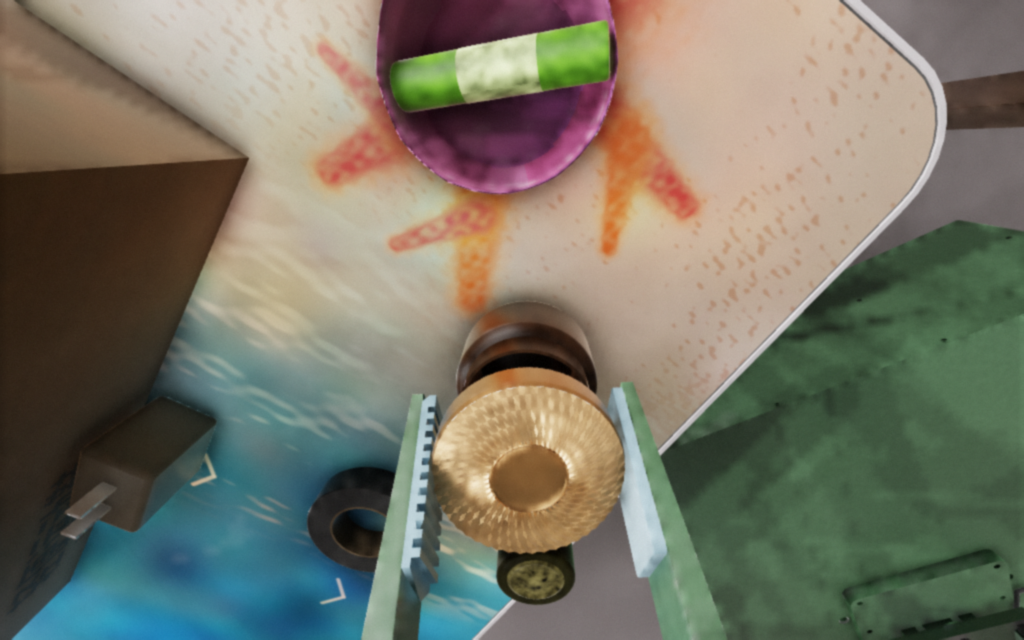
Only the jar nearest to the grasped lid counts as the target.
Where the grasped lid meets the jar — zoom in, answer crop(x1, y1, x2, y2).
crop(370, 310, 650, 590)
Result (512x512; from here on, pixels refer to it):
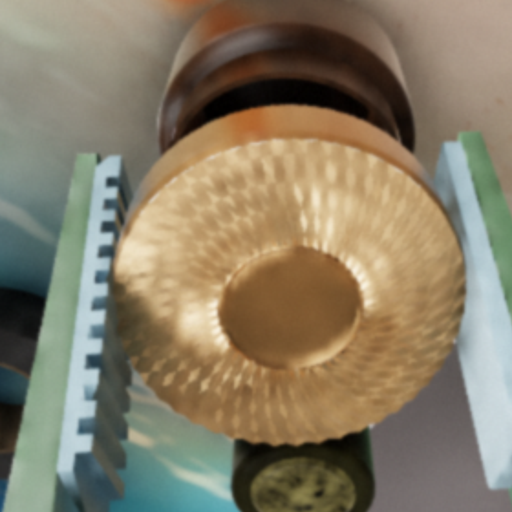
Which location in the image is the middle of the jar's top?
(285, 179)
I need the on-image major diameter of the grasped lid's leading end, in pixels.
329 px
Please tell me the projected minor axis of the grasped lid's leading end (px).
287 px
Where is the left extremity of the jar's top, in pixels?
(164, 177)
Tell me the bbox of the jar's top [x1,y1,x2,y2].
[165, 72, 404, 273]
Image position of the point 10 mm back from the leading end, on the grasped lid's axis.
(289, 294)
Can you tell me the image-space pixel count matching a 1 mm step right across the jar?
5.2
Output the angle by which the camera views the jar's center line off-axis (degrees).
35°
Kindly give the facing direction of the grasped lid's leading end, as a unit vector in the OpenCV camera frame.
[-0.02, -0.27, 0.96]
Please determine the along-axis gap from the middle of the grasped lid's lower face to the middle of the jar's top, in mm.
22.2 mm
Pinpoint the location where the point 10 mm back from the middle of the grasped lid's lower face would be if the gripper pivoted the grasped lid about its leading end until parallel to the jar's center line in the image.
(285, 300)
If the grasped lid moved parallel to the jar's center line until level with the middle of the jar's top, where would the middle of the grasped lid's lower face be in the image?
(286, 179)
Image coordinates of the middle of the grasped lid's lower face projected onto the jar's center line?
(284, 257)
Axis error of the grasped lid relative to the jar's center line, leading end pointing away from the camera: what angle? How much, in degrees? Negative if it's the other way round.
7
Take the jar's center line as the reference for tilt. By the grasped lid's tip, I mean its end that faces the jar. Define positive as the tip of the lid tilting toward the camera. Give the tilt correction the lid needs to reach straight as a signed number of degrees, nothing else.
7
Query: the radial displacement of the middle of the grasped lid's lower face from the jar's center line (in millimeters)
0.3 mm
